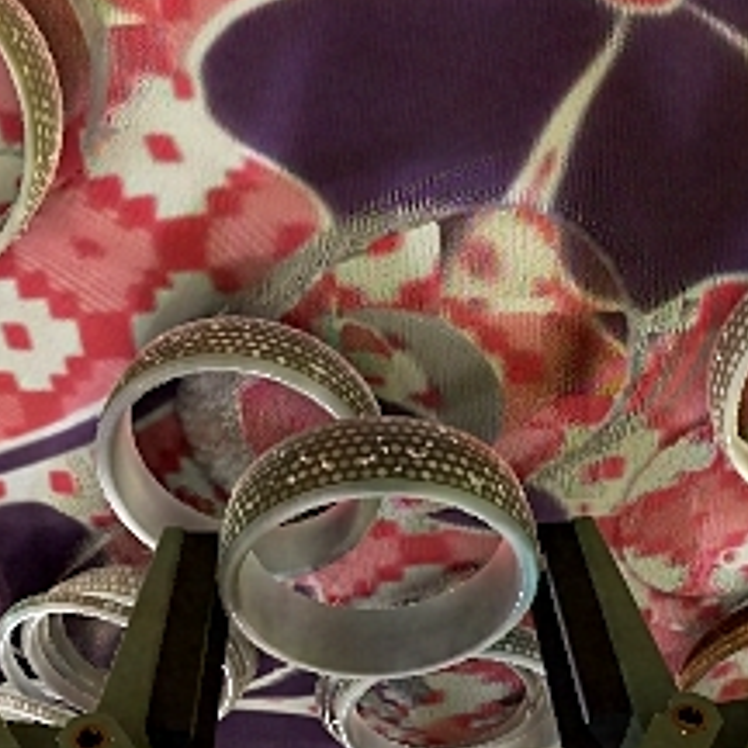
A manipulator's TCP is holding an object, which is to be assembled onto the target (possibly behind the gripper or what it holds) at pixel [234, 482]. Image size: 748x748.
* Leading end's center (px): (376, 527)
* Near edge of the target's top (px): (246, 357)
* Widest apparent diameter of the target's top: 293 px
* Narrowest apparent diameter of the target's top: 221 px
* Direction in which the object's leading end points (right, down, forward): [-0.02, -0.52, 0.85]
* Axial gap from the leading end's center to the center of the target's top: 0.6 cm
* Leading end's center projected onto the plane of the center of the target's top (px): (377, 510)
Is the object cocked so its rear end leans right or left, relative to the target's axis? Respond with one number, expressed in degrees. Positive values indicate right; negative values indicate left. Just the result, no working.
5
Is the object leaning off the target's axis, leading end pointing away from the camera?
No
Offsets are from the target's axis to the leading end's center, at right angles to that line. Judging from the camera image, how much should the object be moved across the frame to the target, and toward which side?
32 mm toward the left
